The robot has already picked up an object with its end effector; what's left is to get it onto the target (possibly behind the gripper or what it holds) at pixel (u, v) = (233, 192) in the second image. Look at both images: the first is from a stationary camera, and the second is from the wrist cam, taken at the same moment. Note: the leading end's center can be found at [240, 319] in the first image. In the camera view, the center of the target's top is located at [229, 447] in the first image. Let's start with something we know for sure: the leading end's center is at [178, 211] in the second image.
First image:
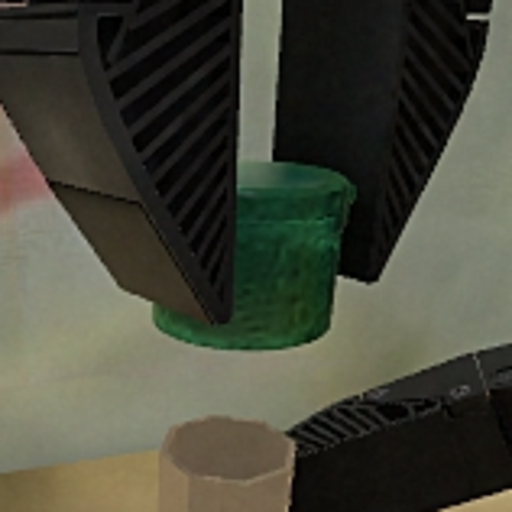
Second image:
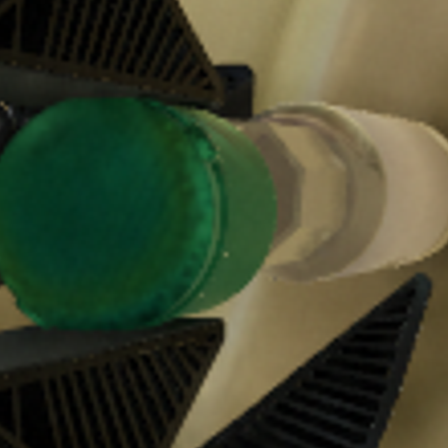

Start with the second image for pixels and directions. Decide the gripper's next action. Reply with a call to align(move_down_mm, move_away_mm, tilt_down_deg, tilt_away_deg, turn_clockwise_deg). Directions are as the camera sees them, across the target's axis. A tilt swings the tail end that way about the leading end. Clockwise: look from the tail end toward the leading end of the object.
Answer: align(-3.1, 2.4, 0, 1, 0)
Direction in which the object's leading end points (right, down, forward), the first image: [-0.02, 0.88, 0.47]
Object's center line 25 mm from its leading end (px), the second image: [98, 214]
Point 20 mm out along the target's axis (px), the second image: [180, 192]
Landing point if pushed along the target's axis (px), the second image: [246, 209]
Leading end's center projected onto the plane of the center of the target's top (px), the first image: [232, 437]

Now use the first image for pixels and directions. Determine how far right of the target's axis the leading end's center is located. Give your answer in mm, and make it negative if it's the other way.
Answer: 0.5
